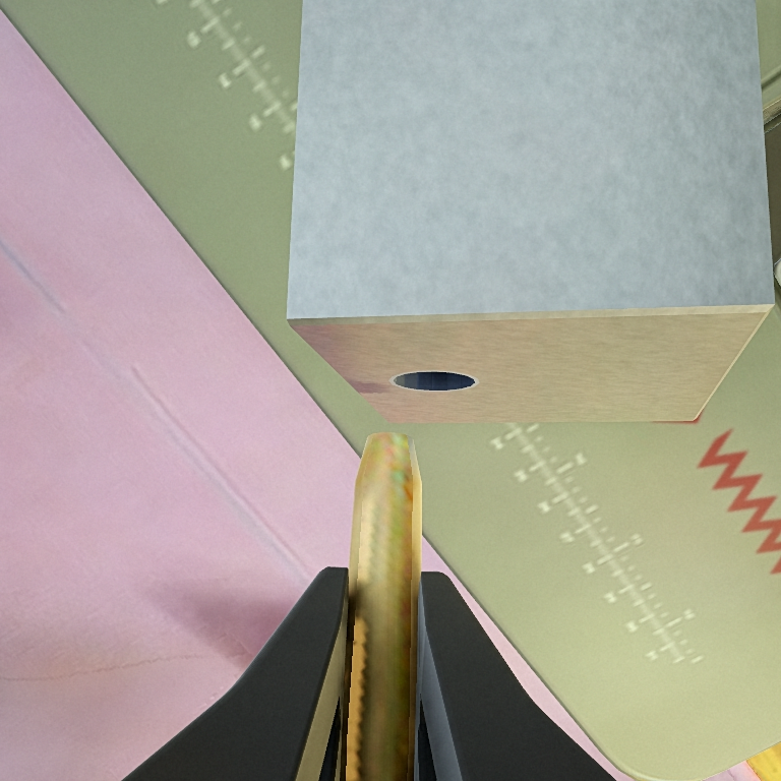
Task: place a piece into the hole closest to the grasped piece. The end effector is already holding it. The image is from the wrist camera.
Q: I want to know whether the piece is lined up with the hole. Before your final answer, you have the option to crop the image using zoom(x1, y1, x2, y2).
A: zoom(190, 240, 640, 690)
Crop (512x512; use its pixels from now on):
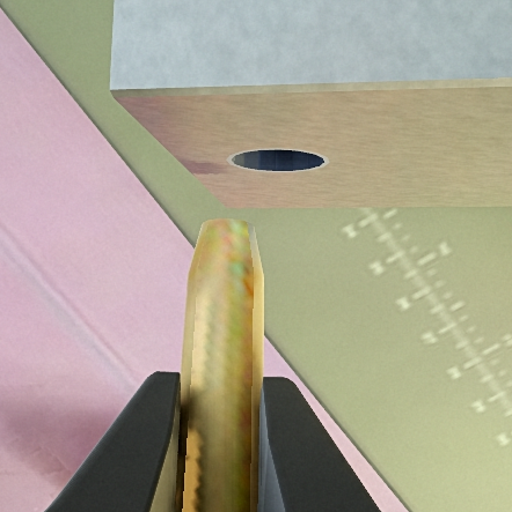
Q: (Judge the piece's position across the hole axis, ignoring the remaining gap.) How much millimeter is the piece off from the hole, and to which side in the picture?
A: 5 mm to the left
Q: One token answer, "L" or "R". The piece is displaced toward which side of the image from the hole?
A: L
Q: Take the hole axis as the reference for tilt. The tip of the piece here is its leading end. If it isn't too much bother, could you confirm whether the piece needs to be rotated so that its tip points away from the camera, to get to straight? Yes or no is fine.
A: No
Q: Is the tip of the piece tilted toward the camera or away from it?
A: away
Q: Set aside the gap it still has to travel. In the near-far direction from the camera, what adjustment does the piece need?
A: Move it nearer the camera.
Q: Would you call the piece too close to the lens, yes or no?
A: No
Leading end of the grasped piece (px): [228, 219]
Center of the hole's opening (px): [277, 160]
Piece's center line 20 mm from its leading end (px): [220, 396]
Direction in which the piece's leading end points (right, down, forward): [0.04, -0.95, 0.32]
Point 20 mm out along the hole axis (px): [274, 342]
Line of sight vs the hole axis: 77 degrees
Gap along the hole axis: 0.6 cm
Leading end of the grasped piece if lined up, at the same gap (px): [277, 212]
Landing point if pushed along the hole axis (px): [229, 168]
